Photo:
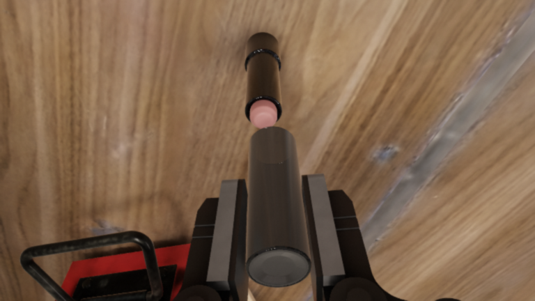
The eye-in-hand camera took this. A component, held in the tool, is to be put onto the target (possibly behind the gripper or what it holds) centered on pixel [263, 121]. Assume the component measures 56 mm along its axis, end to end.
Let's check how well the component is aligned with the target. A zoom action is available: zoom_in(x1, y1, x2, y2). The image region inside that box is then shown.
zoom_in(220, 90, 340, 210)
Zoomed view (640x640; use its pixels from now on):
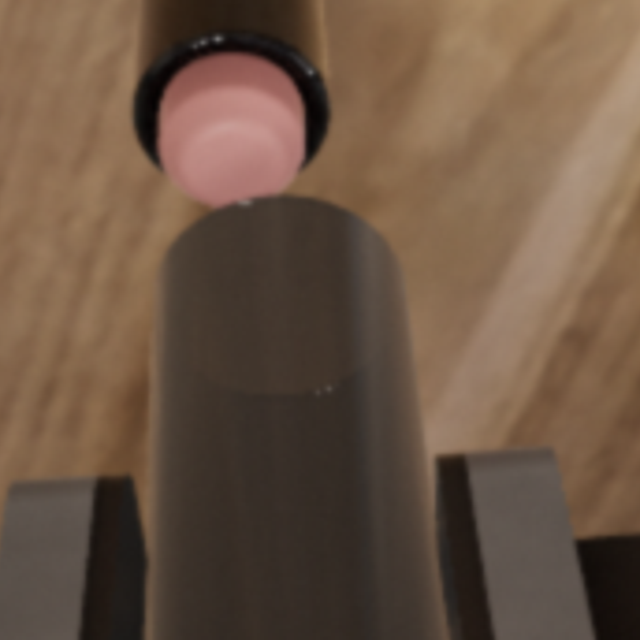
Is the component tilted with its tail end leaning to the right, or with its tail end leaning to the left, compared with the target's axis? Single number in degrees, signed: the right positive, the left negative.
0
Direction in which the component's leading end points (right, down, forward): [-0.02, -0.60, 0.80]
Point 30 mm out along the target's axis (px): [236, 437]
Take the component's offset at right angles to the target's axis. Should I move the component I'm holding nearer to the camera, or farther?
I should move it nearer.
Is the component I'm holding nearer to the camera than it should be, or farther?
It's farther than it should be.
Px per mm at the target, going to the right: 12.9
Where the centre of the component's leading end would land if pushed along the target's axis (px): [274, 189]
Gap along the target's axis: 1.35 cm
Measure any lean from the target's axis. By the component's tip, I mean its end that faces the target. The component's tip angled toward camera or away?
away
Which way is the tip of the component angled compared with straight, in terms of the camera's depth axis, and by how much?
Away from the camera, 4°
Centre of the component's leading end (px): [278, 300]
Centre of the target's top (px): [232, 168]
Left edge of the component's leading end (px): [151, 304]
